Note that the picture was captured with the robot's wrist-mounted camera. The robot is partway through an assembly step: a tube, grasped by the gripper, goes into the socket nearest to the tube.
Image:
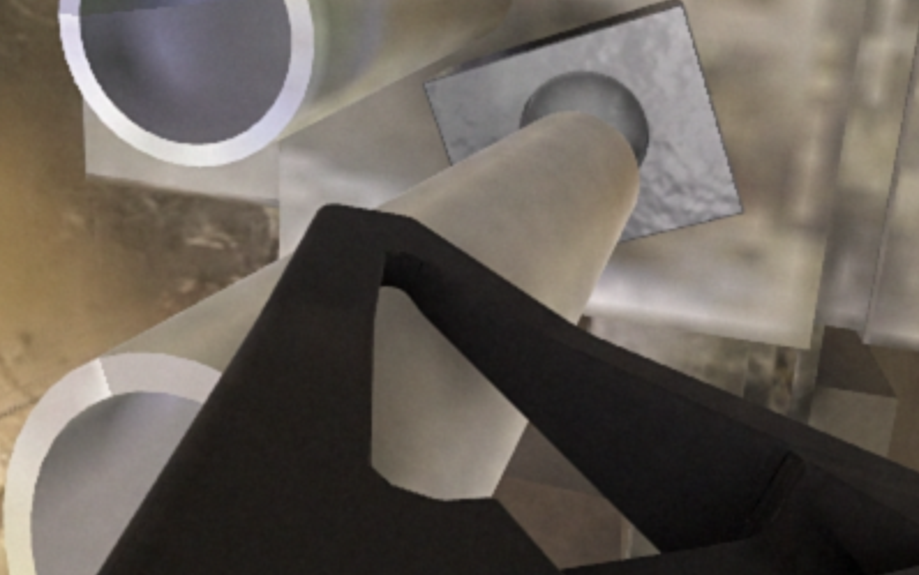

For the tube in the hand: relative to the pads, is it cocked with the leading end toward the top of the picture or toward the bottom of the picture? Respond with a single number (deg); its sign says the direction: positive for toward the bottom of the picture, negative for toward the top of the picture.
-1

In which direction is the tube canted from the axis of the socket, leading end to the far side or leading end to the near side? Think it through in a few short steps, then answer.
Leading end at (572, 177)
50 mm back along its center line: (529, 221)
If it were straight, that would be at (553, 239)
The difference has a component of 8.3 px to the near side
At about 3.51 px/mm, that's 8.3 / 3.51 = 2.4 mm
Its rear end leans asin(2.4 / 50) = 3° that way, so its leading end points to the far side
=> far side

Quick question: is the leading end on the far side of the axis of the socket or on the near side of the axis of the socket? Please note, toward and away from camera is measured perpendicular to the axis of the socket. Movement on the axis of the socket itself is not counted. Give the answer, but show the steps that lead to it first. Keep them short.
Leading end at (572, 177), socket at (582, 134)
Gap along the axis ≈ 13.4 mm
Pushed straight in, it lands at (576, 165)
Its miss has a component of 31.1 px to the far side
Scale that way ≈ 2.68 px/mm
Offset = 31.1 / 2.68 = 11.6 mm
=> far side

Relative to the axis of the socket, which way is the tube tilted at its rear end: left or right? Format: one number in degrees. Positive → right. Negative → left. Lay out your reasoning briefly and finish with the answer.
Leading end at (572, 177)
50 mm back along its center line: (529, 221)
If it were straight, that would be at (553, 239)
The difference has a component of 27.8 px left
At about 3.78 px/mm, that's 27.8 / 3.78 = 7.4 mm
Its rear end leans asin(7.4 / 50) = 9° that way, so its leading end points right
=> -9

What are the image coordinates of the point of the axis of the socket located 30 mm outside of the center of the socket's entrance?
(574, 160)

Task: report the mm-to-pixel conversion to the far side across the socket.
2.7

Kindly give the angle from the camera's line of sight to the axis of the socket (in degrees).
16°

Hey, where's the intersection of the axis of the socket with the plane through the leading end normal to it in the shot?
(579, 145)
